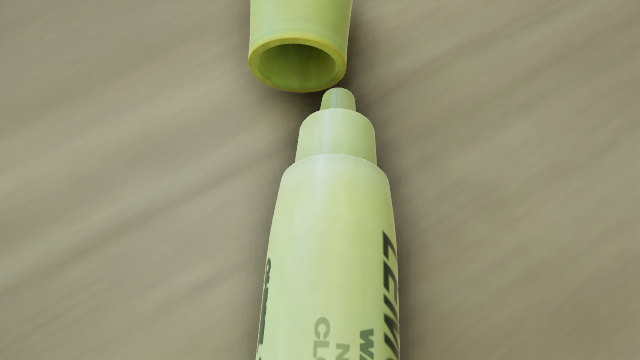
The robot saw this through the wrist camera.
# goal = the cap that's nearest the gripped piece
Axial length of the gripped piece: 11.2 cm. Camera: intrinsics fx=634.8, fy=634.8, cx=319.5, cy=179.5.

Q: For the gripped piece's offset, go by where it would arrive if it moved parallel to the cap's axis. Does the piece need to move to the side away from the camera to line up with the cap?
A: No
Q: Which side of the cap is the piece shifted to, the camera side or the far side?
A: The far side, 4 mm.
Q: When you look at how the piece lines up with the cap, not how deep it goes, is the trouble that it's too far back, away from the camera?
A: Yes
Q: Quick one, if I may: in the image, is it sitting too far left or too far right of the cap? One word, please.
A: right
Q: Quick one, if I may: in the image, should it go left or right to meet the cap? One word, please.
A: left
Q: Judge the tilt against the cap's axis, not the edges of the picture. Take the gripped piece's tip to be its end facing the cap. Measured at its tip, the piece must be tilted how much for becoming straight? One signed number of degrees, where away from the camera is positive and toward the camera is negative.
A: -11°
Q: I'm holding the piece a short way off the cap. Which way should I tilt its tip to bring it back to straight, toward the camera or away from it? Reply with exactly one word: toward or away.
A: toward
